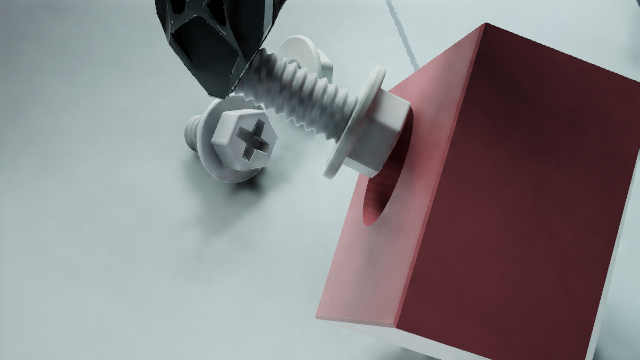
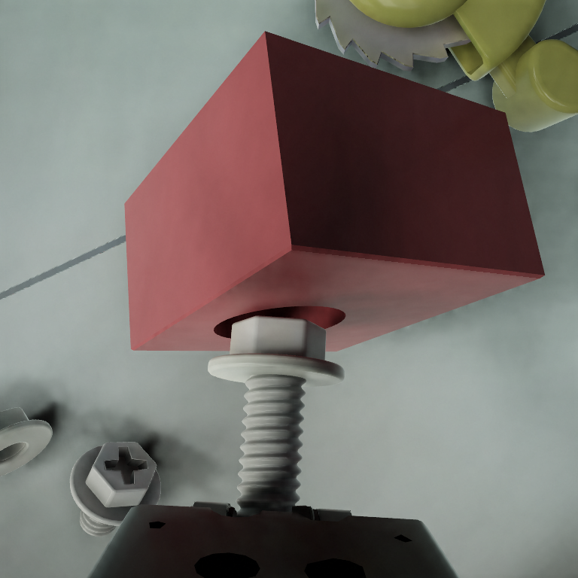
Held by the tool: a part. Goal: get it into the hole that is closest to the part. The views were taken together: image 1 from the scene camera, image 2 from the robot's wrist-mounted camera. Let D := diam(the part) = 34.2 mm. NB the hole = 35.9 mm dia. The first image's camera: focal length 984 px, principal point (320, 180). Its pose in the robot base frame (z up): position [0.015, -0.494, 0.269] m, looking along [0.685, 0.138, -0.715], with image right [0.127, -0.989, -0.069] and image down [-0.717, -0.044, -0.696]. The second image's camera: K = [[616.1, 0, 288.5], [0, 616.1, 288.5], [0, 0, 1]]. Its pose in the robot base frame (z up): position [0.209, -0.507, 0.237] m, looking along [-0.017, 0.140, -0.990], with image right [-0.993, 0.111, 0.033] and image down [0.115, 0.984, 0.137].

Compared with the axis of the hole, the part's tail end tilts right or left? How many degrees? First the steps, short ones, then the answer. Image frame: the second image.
Leading end at (279, 324)
30 mm back along its center line: (271, 445)
If it were straight, that would be at (293, 444)
The difference has a component of 21.5 px left
At about 4.13 px/mm, that's 21.5 / 4.13 = 5.2 mm
Its tail end leans asin(5.2 / 30) = 10° that way, so its leading end points right
Answer: Left, 10°
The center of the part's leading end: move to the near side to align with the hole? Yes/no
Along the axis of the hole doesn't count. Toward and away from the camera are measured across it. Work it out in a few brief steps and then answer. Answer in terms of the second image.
The second image: leading end at (279, 324), hole at (280, 324)
The first image: leading end at (393, 142), hole at (387, 165)
Let g be the gap along the axis, d the offset away from the second image's camera, and s the offset to the right in the second image
s ≈ -0.1 mm
In the second image it looks 0.0 mm out along the axis: 0.97 g + 0.23 d = 0.0
In the first image it looks -6.6 mm across the axis (down is positive): 0.72 d + 0.7 s = -6.6
Solving: g = 2.2 mm, d = -9.1 mm
Answer: No
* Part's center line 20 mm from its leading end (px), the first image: (327, 110)
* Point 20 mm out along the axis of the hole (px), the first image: (321, 142)
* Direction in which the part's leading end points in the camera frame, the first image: [0.90, 0.44, 0.04]
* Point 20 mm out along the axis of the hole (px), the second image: (288, 398)
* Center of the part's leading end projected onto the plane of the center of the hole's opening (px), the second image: (278, 316)
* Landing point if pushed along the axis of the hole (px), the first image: (400, 145)
